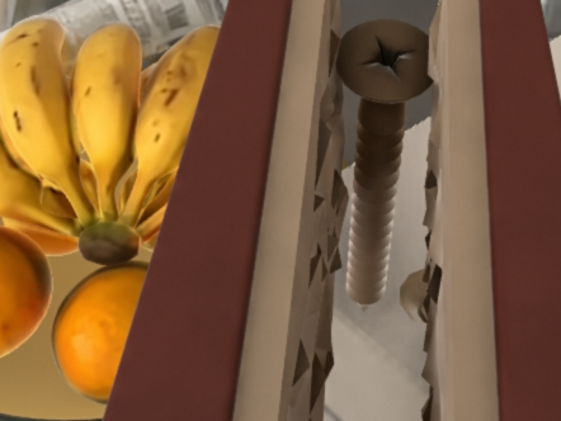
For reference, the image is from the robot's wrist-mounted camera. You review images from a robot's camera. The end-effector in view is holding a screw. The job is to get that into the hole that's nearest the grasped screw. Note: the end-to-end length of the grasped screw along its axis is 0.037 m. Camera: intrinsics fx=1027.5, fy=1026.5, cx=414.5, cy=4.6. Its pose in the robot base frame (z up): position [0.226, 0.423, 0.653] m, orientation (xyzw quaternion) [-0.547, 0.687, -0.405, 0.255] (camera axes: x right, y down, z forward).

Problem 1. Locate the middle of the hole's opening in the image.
(438, 297)

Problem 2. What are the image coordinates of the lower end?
(363, 312)

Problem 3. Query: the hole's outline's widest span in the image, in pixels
67 px

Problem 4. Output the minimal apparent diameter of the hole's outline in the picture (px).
52 px

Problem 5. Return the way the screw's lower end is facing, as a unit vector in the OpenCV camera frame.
[-0.08, 0.69, 0.72]

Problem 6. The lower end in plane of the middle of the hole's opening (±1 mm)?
Yes

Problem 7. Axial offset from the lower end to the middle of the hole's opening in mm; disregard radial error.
0.7 mm

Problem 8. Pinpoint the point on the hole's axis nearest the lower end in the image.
(439, 292)

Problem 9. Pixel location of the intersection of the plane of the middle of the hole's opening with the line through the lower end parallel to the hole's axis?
(362, 317)

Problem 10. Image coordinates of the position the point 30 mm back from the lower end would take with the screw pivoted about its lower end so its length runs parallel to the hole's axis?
(388, 53)

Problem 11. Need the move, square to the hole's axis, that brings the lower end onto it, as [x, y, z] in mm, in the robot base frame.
[0.9, -7.8, 0.0]

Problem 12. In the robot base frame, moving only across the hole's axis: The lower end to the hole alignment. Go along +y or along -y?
-y

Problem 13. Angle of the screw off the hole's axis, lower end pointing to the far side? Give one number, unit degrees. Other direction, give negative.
+13

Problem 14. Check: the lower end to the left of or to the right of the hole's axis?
Left

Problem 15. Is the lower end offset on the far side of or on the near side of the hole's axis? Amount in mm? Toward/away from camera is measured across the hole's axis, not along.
Near side, 3.6 mm

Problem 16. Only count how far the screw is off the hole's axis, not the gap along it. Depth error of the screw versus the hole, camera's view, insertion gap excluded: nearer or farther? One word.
nearer
